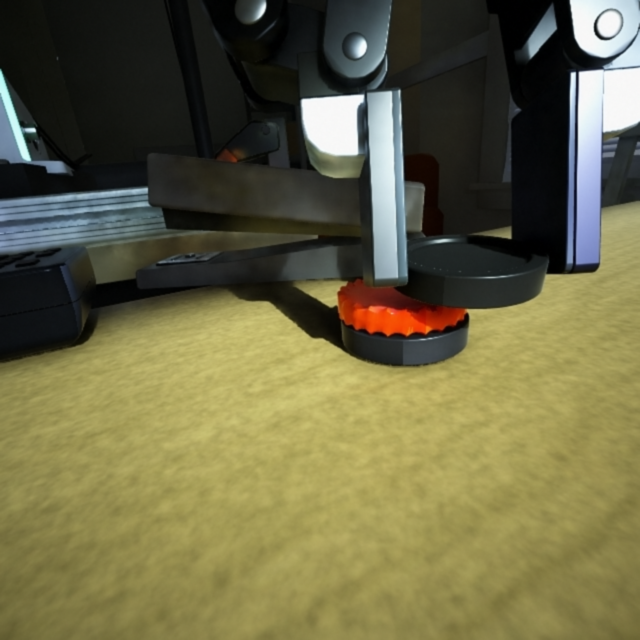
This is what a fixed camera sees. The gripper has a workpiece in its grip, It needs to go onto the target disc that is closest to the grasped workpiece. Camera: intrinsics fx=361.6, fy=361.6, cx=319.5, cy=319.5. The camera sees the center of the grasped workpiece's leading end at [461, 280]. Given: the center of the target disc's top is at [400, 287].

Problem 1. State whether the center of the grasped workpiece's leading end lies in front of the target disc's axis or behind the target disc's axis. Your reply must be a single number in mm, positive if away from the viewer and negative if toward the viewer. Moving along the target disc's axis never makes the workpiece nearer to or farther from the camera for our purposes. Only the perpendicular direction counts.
-5.0
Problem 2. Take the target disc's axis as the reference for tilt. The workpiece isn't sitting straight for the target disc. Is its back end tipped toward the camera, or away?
Toward
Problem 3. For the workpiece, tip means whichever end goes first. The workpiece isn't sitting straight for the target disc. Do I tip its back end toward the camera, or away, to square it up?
Away
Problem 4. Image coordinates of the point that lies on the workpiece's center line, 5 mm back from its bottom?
[463, 258]
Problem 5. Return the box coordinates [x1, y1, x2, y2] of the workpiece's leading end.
[389, 259, 542, 309]
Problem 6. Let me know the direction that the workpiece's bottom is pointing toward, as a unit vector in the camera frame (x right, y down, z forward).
[0.07, 0.89, 0.44]
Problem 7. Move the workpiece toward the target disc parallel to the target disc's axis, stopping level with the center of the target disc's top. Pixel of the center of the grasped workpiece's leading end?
[460, 294]
